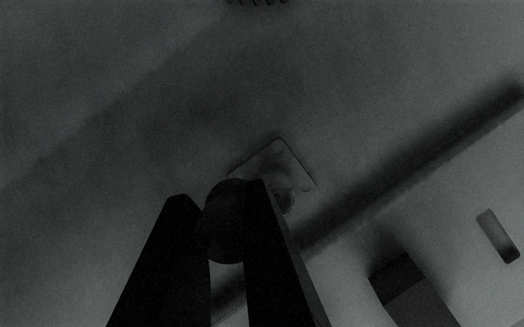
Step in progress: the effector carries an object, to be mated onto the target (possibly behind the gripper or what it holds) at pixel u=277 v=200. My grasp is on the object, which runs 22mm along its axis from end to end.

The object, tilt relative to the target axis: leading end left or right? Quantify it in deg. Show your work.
Leading end at [238, 206]
20 mm back along its center line: [218, 249]
If it were straight, that would be at [240, 237]
The difference has a component of 24.6 px left
At about 4.99 px/mm, that's 24.6 / 4.99 = 4.9 mm
Its rear end leans asin(4.9 / 20) = 14° that way, so its leading end points right
So: 14° right
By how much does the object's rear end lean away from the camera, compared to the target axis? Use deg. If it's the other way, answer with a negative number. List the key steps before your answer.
Leading end at [238, 206]
20 mm back along its center line: [218, 249]
If it were straight, that would be at [240, 237]
The difference has a component of 8.9 px away from the camera
At about 4.68 px/mm, that's 8.9 / 4.68 = 1.9 mm
Its rear end leans asin(1.9 / 20) = 5° that way, so its leading end points toward the camera
So: 5
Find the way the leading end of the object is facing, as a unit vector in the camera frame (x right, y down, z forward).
[0.17, -0.37, 0.92]
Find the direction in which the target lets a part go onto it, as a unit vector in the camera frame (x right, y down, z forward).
[-0.06, -0.24, 0.97]
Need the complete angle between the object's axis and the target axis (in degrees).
15
